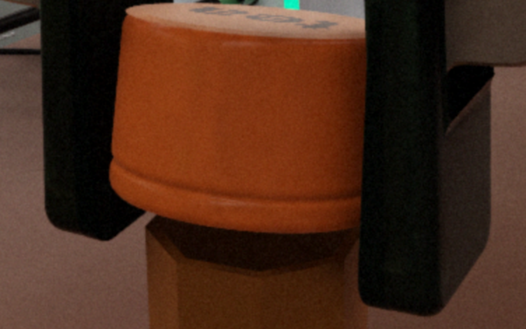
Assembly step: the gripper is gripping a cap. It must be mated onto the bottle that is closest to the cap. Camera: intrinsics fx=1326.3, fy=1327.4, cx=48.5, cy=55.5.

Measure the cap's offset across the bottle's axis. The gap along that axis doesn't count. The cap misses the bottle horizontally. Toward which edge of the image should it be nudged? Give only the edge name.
right

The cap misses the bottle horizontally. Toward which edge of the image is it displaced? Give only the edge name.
left

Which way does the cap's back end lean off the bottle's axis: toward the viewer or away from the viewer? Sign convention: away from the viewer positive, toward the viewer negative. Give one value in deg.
11

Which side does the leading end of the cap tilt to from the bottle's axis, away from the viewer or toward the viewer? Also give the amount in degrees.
toward, 11 degrees

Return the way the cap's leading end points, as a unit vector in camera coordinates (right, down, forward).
[-0.06, 0.99, 0.15]

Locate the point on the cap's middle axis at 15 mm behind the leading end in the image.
(254, 69)

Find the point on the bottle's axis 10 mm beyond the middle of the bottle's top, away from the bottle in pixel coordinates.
(253, 146)

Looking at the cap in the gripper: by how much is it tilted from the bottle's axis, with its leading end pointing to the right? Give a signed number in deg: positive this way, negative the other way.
-6

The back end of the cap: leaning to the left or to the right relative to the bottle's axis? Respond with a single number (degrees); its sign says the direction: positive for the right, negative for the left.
6

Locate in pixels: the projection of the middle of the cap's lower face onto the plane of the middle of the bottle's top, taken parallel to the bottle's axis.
(244, 233)

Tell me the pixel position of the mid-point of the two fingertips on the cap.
(260, 237)

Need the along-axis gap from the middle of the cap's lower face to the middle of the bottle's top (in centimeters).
0.45 cm

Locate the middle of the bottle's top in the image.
(255, 224)

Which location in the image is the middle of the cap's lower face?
(243, 198)

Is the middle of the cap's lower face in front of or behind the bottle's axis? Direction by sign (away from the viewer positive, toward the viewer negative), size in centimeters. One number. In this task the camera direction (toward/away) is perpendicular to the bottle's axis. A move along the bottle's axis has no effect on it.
-0.23
